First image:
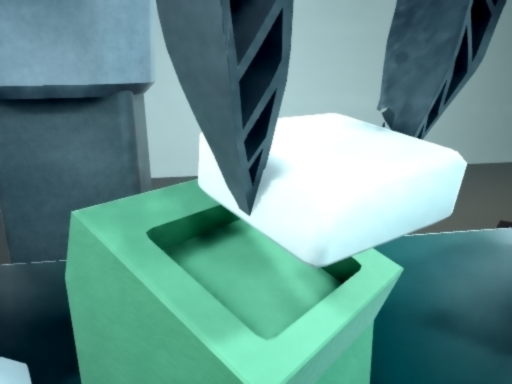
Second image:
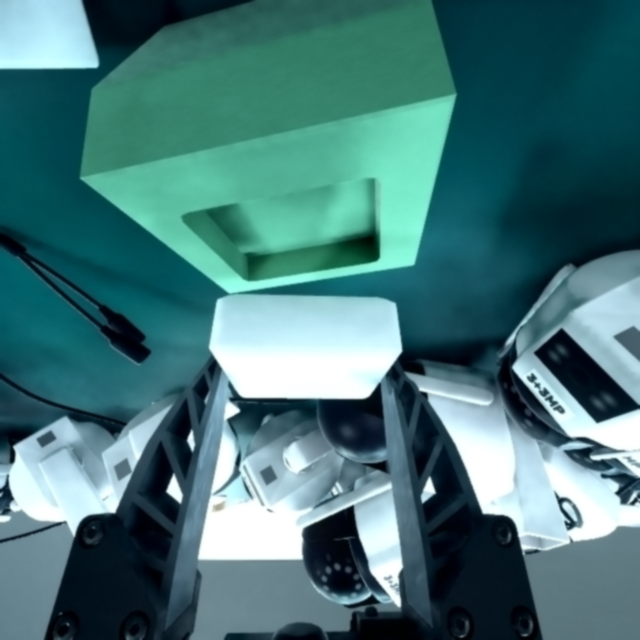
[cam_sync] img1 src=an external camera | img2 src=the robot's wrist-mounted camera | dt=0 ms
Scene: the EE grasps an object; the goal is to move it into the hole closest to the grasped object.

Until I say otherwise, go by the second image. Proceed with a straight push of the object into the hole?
No. Swing the object's rear end 5° right and 12° away from the camera, pivoting on its leading end. Twist it 14° counterclockwise, as seen from its rear end. Shift the object 1 mm left and 15 mm towards the camera. Then slide it straight in.
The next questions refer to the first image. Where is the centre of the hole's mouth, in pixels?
[260, 250]
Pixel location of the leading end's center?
[322, 206]
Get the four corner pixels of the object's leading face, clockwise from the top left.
[198, 192], [326, 166], [448, 221], [313, 275]
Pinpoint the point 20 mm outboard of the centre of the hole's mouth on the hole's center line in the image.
[278, 202]
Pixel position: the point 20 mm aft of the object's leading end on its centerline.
[332, 142]
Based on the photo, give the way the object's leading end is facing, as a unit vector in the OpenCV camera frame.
[-0.09, 0.92, 0.39]
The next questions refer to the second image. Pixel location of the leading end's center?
[306, 328]
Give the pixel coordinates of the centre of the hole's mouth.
[296, 242]
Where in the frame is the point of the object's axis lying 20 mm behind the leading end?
[305, 378]
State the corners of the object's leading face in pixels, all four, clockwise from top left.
[220, 291], [393, 295], [366, 353], [244, 351]
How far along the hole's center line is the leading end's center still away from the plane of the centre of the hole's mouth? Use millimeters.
29 mm
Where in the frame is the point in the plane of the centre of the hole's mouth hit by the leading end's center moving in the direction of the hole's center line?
[301, 261]
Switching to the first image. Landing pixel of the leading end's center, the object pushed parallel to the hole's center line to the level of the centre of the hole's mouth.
[291, 277]
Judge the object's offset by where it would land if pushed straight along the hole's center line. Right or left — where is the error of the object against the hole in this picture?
Right
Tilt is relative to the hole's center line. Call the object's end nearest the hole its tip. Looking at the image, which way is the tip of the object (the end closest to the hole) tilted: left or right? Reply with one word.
right
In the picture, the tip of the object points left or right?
right
